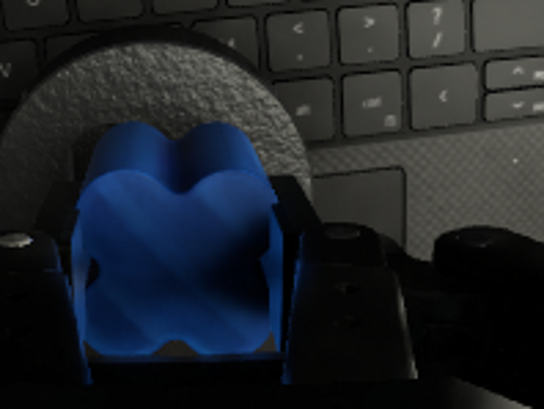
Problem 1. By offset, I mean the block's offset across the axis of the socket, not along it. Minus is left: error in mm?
4.9 mm
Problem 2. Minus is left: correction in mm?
-4.9 mm
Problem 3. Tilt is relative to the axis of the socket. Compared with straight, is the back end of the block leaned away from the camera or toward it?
Toward the camera
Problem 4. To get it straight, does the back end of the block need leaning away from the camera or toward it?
Away from the camera
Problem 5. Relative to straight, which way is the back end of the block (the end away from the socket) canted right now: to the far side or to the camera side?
Camera side
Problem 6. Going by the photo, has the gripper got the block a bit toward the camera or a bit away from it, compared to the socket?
A bit toward the camera, 6.3 mm.
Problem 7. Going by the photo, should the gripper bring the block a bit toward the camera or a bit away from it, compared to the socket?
A bit away from the camera, 6.3 mm.
